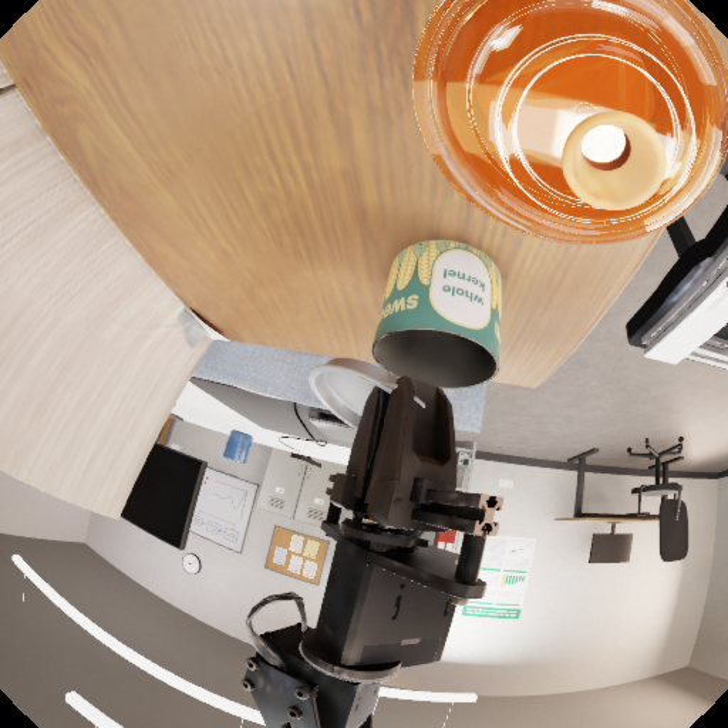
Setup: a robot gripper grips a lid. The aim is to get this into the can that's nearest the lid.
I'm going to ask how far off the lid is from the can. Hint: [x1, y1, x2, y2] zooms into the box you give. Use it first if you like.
[160, 160, 550, 550]
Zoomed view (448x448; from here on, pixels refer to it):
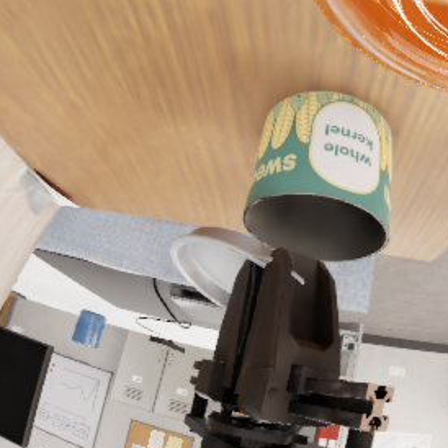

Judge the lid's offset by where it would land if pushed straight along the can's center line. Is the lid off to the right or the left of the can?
It's off to the left.

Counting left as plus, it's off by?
24.4 mm

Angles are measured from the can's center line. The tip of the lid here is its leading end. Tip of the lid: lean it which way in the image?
Left

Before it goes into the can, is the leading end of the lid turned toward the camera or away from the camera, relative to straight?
away

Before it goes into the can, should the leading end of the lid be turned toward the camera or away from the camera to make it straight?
toward

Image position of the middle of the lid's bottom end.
[248, 273]

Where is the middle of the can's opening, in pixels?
[315, 232]

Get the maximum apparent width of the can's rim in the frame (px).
141

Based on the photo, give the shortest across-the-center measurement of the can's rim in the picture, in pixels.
62

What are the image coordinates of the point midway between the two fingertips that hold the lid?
[286, 268]

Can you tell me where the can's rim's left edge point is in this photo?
[245, 219]

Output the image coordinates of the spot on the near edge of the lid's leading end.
[252, 237]

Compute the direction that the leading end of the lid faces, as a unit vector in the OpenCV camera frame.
[0.47, -0.76, 0.46]

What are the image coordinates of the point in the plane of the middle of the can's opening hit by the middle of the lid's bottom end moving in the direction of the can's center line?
[260, 221]
